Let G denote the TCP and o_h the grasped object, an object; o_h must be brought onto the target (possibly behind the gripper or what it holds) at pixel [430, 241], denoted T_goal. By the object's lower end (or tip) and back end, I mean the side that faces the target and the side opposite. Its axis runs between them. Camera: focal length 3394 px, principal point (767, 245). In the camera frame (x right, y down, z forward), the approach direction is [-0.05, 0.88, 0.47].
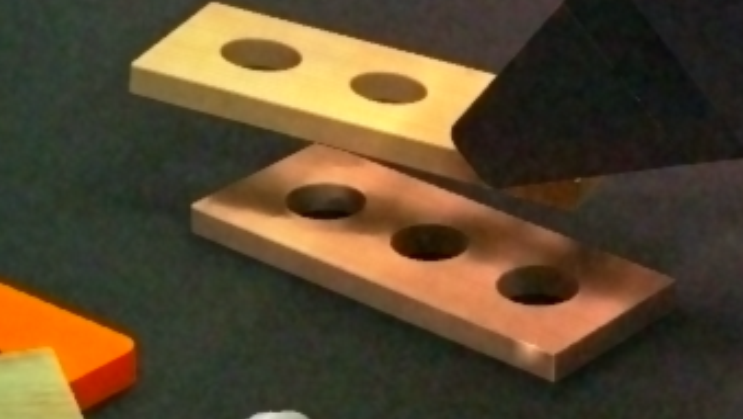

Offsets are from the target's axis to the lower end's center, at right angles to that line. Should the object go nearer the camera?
Yes
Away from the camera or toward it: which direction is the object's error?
Away from the camera.
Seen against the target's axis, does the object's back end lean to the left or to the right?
Right
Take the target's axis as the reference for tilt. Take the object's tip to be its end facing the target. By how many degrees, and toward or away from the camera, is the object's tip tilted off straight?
2 degrees, toward the camera.
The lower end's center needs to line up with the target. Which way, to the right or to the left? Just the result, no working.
Right
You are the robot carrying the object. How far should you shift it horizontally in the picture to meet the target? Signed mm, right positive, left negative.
+7.0 mm
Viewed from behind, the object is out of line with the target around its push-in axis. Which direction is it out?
Counterclockwise
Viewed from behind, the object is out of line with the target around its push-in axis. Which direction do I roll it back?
Clockwise
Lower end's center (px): (384, 117)
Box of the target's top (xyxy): [185, 138, 682, 356]
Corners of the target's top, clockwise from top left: (185, 204), (319, 138), (682, 279), (555, 356)
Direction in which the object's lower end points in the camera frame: [-0.15, 0.89, 0.43]
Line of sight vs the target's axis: 62°
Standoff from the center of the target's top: 15.3 mm
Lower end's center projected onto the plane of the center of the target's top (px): (384, 208)
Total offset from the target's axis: 12.6 mm
